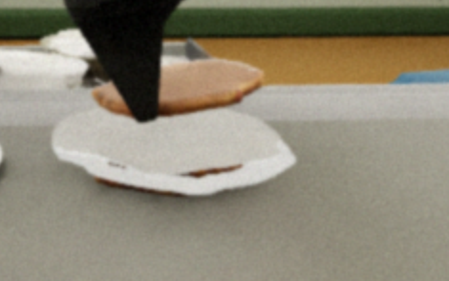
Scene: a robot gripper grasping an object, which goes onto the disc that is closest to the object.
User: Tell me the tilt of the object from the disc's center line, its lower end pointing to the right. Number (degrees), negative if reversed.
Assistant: 9.8
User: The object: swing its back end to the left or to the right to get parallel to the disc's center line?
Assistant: Right
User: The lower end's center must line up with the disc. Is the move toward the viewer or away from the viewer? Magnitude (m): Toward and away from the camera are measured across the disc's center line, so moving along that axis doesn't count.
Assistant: Unclear from this view: probably between 0.0140 m toward and 0.0020 m away. A closer look or another angle would help.
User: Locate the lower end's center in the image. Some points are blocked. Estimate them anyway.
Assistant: (176, 93)
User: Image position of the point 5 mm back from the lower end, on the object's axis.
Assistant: (175, 84)
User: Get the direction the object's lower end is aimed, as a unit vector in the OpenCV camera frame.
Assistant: [0.16, 0.96, 0.23]
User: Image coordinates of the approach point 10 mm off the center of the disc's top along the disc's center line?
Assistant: (166, 114)
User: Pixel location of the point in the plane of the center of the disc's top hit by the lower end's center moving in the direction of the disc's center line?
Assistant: (175, 128)
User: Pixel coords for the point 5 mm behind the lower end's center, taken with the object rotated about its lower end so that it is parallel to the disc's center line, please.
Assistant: (177, 84)
